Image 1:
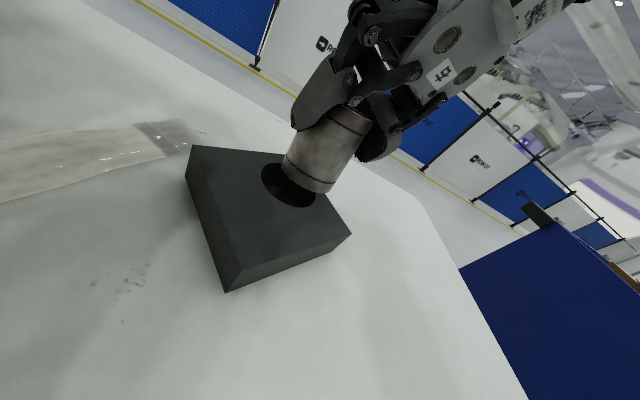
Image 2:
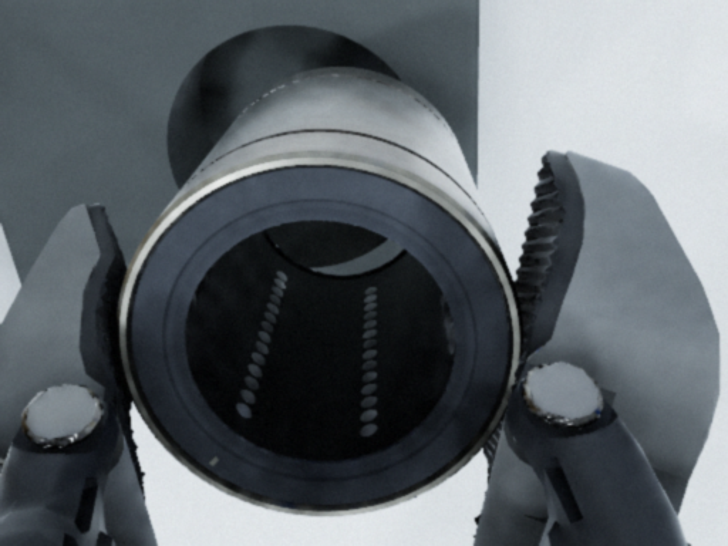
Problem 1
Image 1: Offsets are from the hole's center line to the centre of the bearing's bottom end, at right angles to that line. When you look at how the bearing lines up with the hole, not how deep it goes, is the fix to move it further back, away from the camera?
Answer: No
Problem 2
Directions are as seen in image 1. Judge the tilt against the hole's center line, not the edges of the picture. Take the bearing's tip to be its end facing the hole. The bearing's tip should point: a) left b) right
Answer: a
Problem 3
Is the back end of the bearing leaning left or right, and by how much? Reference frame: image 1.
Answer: Left, 6°
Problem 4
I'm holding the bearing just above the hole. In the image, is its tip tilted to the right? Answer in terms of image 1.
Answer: Yes
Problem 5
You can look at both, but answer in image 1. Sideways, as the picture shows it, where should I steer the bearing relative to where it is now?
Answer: Further left
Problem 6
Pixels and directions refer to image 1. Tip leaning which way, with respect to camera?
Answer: Toward the camera.
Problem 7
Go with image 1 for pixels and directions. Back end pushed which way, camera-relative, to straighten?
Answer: Toward the camera.
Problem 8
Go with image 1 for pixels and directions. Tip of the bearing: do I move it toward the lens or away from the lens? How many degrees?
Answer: Away from the lens, 8°
